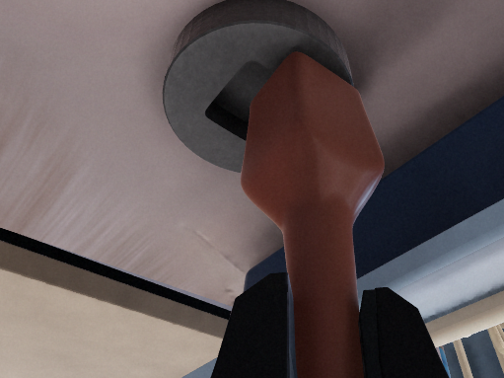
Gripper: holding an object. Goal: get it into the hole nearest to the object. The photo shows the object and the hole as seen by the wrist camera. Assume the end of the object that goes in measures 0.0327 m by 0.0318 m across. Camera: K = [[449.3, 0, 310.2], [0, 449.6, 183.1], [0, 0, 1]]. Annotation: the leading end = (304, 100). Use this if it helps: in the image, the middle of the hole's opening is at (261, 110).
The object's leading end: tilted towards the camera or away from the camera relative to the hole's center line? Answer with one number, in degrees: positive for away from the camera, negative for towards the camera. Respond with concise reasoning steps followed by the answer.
If it were straight, the object would be seen about 37° from end-on
It's seen about 36° from end-on
Its back end leans 37 - 36 = 1° towards the camera, so its leading end points away from the camera
Final answer: 1

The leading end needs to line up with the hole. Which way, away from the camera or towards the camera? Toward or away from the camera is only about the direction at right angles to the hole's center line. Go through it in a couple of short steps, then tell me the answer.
Leading end at (304, 100), hole at (261, 110)
Gap along the axis ≈ 3.0 mm
Pushed straight in, it lands at (304, 95)
Its miss has a component of 14.2 px towards the camera
Scale that way ≈ 2.12 px/mm
Offset = 14.2 / 2.12 = 6.7 mm
Final answer: Away

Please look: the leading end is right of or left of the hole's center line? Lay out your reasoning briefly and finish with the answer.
Leading end at (304, 100), hole at (261, 110)
Gap along the axis ≈ 3.0 mm
Pushed straight in, it lands at (304, 95)
Its miss has a component of 43.4 px right
Scale that way ≈ 2.63 px/mm
Offset = 43.4 / 2.63 = 16.5 mm
Final answer: Right

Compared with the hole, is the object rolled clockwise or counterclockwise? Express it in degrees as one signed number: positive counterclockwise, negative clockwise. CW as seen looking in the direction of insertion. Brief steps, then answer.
Across its leading end, its midline runs from (267, 78) to (337, 120)
Matched to the hole, that would run from (269, 76) to (335, 121)
So it's rolled about 4° counterclockwise
Final answer: 4
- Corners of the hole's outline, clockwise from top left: (250, 56), (322, 105), (269, 154), (199, 114)
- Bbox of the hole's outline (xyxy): [199, 56, 322, 154]
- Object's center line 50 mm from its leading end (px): (313, 200)
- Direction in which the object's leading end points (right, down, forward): [-0.06, -0.72, 0.69]
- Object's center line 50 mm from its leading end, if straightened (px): (313, 203)
